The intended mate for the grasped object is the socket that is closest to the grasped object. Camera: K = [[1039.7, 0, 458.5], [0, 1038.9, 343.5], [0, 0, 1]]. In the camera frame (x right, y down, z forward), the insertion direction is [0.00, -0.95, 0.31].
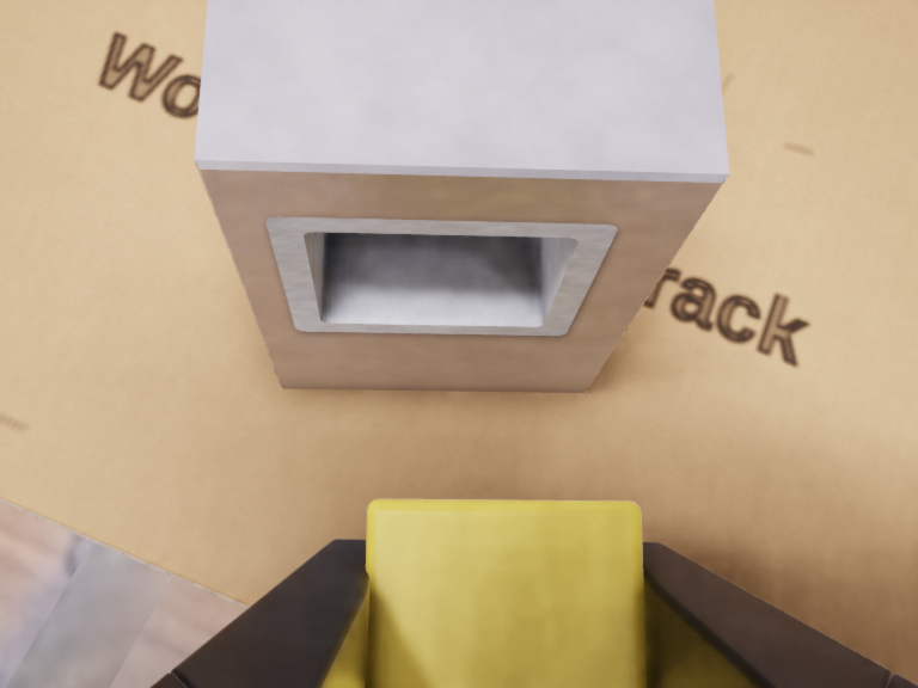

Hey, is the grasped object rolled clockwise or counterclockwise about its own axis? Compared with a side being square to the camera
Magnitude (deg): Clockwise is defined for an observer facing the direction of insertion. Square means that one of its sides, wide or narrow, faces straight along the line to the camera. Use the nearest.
clockwise, 3°

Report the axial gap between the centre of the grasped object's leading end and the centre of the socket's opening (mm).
24.7 mm

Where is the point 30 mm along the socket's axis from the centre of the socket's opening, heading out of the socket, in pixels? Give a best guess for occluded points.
(435, 559)

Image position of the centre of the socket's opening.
(436, 285)

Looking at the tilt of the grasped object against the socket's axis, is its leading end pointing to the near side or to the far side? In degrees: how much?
near side, 5°

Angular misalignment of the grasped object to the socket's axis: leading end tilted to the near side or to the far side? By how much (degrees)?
near side, 5°

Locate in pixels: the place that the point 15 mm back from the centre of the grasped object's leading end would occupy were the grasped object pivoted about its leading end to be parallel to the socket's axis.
(499, 659)

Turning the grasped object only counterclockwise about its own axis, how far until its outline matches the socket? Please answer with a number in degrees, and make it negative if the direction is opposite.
-2

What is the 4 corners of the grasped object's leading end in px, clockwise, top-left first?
(366, 497), (643, 500), (600, 516), (380, 514)

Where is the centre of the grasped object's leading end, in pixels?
(497, 508)

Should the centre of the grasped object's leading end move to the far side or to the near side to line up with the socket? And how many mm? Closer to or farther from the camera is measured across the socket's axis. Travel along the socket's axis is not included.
near side, 0.2 mm

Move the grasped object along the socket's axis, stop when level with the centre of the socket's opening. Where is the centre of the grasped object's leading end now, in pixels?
(494, 285)

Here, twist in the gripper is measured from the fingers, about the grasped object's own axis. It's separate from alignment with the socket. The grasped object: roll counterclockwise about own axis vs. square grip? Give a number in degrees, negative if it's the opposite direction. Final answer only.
2
